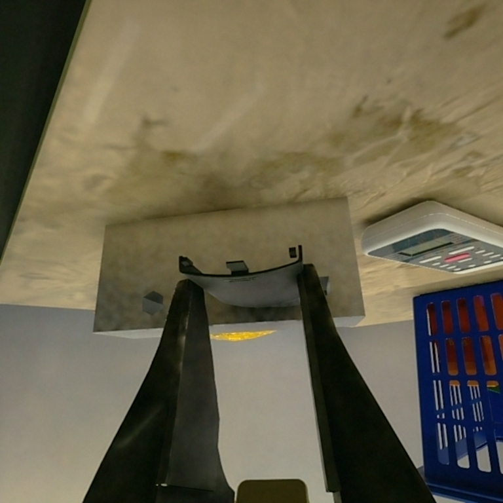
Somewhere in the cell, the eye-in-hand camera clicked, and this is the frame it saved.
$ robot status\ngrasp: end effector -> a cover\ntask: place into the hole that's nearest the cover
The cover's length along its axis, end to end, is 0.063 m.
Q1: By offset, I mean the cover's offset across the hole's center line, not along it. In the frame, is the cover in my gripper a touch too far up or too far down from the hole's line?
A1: down

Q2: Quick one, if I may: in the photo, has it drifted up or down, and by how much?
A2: Down, 2.5 mm

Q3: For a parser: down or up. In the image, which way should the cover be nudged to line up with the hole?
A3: up

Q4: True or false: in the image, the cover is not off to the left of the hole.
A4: False

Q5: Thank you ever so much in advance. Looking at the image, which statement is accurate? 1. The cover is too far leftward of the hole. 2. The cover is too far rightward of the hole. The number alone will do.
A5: 1
